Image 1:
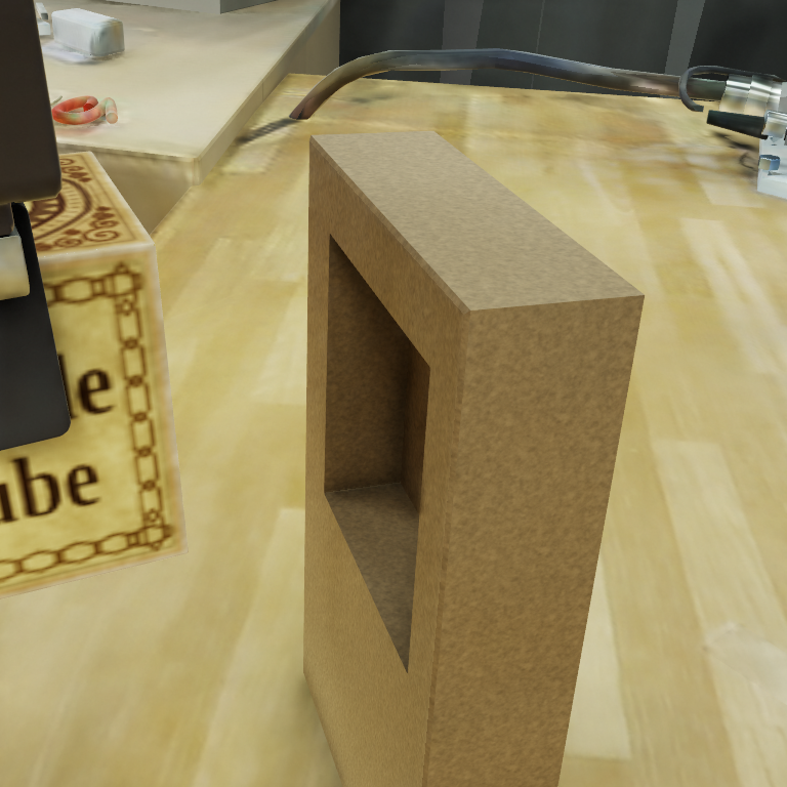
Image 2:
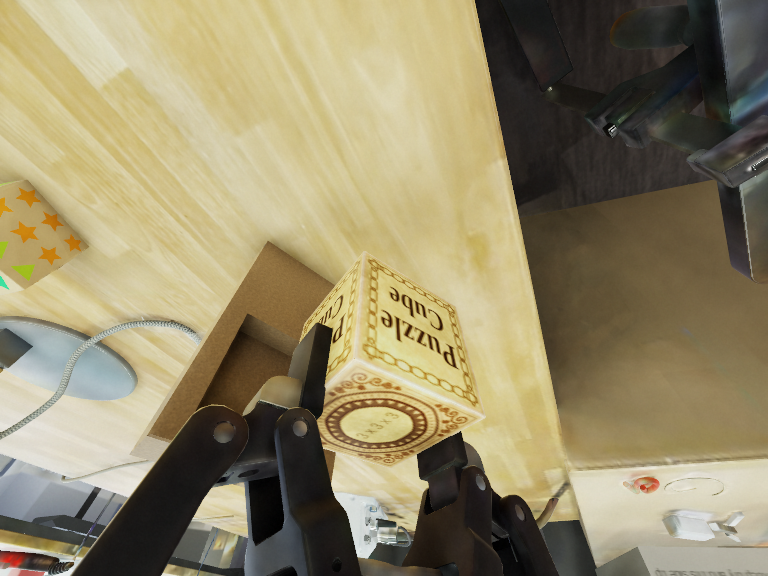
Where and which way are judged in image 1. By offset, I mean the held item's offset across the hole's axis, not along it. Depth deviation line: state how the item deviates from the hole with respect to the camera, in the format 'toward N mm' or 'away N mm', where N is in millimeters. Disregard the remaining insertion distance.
away 11.9 mm
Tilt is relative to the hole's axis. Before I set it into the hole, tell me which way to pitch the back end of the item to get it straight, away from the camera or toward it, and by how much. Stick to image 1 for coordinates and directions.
Away from the camera by 4°
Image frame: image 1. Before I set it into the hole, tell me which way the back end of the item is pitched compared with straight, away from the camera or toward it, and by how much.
Toward the camera by 4°
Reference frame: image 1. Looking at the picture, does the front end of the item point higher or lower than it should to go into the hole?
higher
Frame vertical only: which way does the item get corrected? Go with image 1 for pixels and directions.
Toward the bottom
